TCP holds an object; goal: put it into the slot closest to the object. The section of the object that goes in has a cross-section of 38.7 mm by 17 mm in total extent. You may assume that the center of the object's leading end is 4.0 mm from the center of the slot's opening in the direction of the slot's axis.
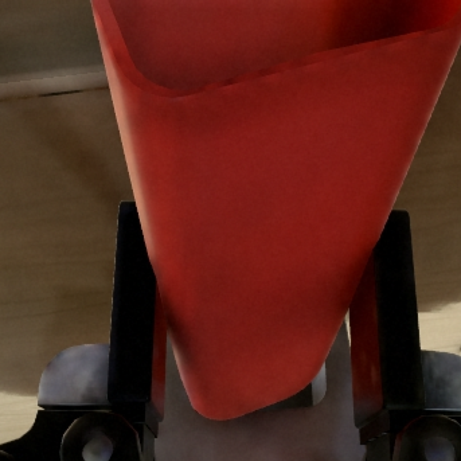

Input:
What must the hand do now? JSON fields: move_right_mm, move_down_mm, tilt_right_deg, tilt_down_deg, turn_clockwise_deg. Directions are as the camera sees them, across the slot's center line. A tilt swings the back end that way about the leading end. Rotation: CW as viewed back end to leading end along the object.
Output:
{"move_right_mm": 2.2, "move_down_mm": -3.2, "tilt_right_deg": -1, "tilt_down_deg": 9, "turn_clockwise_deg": 17}

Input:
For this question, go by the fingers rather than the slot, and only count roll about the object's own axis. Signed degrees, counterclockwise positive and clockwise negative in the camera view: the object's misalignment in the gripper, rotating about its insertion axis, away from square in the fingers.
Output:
22.2°

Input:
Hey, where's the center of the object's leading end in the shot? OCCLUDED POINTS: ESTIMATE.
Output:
(250, 387)

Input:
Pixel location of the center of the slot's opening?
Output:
(257, 380)

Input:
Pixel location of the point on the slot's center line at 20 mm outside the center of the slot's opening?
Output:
(260, 360)

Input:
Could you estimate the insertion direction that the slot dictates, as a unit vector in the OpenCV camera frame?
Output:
[0.01, 0.31, 0.95]

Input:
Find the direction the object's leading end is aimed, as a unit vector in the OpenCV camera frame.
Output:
[-0.01, 0.47, 0.88]

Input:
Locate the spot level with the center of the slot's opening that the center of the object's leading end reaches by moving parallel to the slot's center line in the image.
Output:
(250, 391)

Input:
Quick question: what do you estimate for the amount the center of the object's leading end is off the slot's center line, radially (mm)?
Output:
3.9 mm
